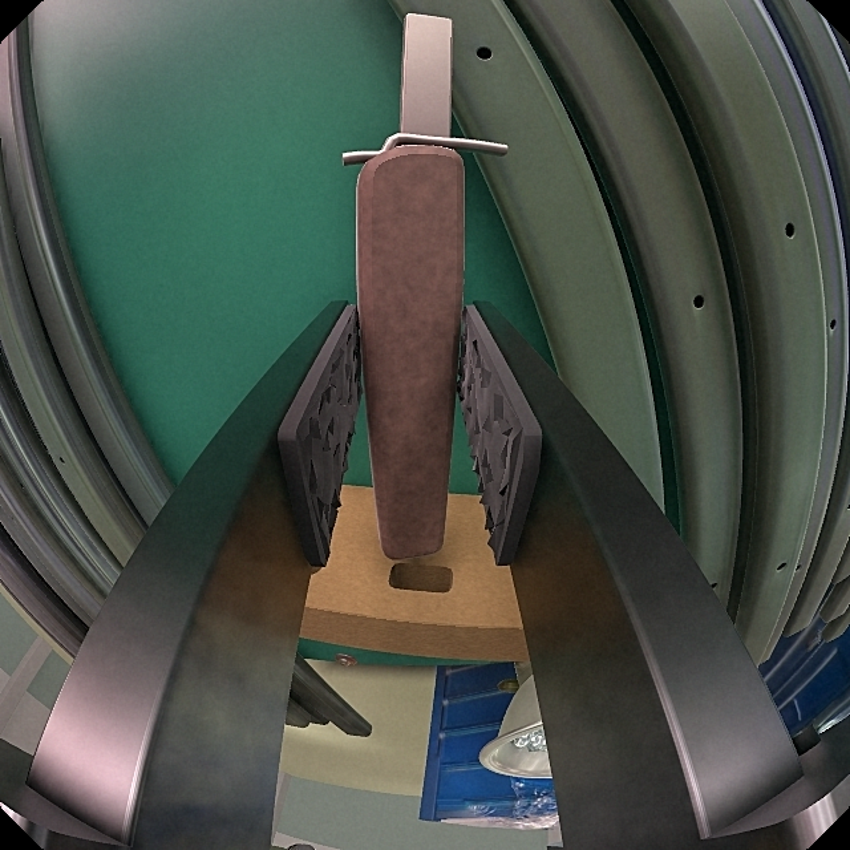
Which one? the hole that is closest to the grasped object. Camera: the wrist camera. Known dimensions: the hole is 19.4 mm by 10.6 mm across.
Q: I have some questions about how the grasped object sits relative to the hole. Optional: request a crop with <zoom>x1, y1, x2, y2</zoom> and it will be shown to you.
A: <zoom>250, 400, 530, 680</zoom>
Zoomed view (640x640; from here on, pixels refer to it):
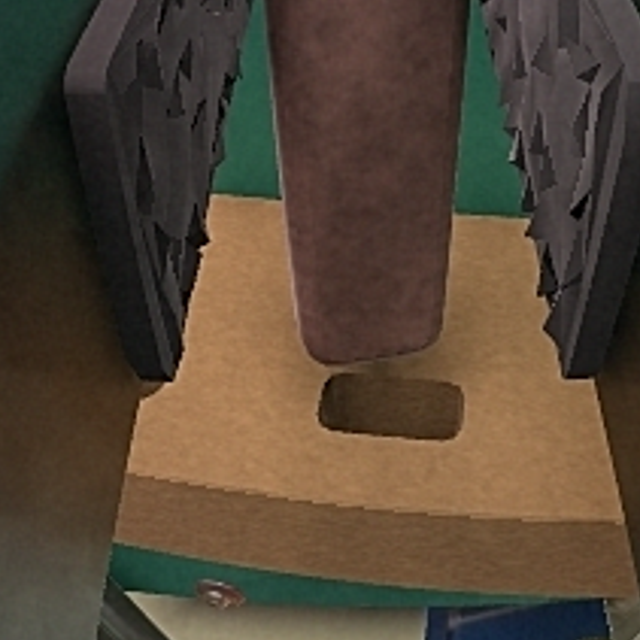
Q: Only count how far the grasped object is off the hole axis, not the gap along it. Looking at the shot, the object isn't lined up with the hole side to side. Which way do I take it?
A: Right
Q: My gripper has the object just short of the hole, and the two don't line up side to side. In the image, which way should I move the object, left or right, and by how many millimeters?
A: Right, 3 mm
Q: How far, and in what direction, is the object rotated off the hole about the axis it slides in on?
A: 20 degrees counterclockwise
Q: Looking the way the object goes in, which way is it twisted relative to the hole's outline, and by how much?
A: Counterclockwise, 20°
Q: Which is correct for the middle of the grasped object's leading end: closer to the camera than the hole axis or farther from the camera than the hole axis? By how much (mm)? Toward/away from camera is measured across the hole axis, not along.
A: Farther, 3 mm
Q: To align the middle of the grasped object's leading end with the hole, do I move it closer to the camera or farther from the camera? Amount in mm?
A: Closer, 3 mm
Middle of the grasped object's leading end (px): (369, 342)
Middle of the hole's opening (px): (391, 406)
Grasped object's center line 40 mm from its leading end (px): (368, 70)
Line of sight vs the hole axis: 39°
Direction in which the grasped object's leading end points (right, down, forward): [-0.02, 0.89, 0.46]
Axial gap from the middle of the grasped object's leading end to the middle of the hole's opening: 10 mm
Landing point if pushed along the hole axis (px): (370, 389)
